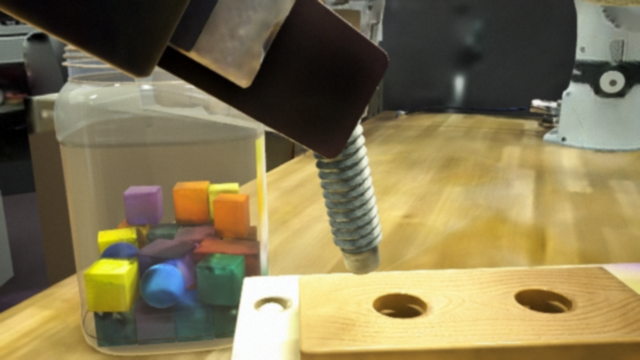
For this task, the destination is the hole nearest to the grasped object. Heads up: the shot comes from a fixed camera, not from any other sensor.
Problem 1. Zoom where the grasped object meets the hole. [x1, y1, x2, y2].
[220, 70, 510, 360]
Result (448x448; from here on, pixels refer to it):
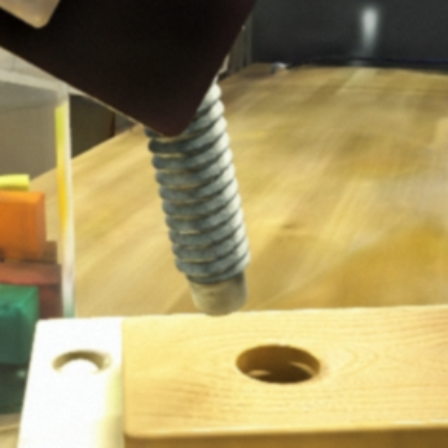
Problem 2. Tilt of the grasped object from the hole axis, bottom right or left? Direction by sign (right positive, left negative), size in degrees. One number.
10
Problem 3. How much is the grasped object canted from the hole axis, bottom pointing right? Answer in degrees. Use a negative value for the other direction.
10
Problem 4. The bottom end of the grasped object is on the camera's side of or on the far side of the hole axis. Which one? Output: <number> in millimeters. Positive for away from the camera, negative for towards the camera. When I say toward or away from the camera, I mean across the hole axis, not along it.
-5.2
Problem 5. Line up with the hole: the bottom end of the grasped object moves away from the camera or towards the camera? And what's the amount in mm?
away, 5.2 mm
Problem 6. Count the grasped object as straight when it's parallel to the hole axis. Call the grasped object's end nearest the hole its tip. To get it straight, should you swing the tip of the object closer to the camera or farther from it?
closer
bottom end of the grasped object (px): (222, 301)
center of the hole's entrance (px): (277, 362)
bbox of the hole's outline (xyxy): [235, 343, 320, 383]
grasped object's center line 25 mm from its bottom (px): (191, 157)
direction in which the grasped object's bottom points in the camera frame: [0.20, 0.88, 0.43]
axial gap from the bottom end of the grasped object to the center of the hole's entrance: 12.5 mm
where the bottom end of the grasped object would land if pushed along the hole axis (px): (221, 375)
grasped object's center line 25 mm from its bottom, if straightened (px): (223, 143)
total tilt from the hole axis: 16°
